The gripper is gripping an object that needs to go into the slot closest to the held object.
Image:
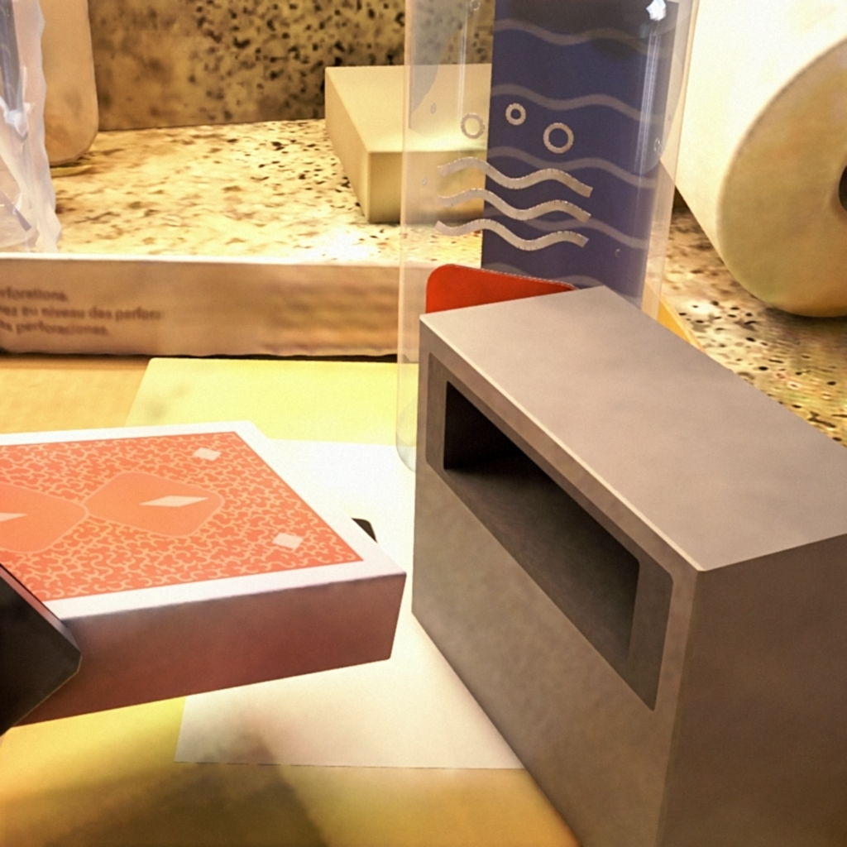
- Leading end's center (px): (315, 528)
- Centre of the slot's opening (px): (527, 508)
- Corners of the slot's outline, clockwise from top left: (446, 377), (640, 562), (626, 669), (442, 468)
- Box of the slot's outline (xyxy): [442, 377, 640, 669]
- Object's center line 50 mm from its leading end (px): (56, 558)
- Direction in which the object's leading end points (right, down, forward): [0.84, -0.06, 0.54]
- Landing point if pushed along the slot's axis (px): (454, 498)
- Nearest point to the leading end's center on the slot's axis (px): (373, 544)

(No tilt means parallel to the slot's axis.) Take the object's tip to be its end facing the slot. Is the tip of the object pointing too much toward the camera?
No

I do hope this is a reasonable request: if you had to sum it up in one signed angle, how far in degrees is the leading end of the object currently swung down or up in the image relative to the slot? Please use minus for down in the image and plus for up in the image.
-5°

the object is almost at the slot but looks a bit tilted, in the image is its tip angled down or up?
its tip is angled down.

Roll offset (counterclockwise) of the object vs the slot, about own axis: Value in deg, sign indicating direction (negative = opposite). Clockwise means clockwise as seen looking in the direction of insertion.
2

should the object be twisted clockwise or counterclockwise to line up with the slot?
clockwise

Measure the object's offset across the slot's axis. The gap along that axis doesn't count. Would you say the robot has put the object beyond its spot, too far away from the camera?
Yes

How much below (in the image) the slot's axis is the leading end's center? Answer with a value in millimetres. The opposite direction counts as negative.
-5

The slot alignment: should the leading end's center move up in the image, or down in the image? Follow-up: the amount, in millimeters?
Down, 5 mm
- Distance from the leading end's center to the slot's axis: 32 mm
